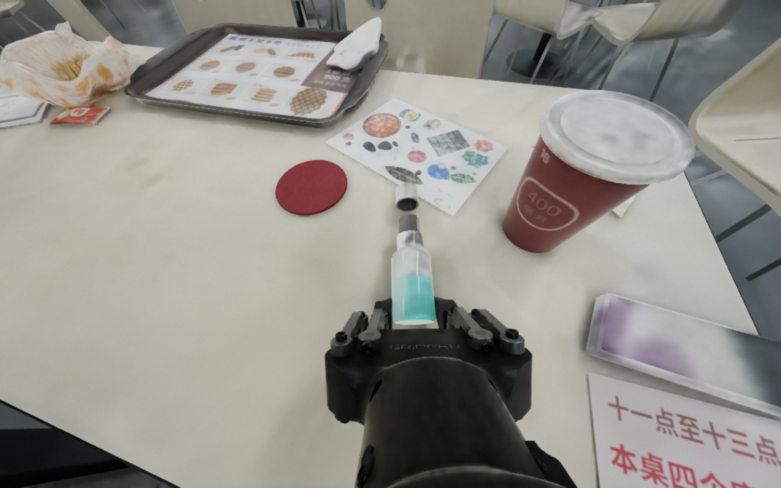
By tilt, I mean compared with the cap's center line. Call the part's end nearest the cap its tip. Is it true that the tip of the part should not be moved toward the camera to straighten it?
Yes

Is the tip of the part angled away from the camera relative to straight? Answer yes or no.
no

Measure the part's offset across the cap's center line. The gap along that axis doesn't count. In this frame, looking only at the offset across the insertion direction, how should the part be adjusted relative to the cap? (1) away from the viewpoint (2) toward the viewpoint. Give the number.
1

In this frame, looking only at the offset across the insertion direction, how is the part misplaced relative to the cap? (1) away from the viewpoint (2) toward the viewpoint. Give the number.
2
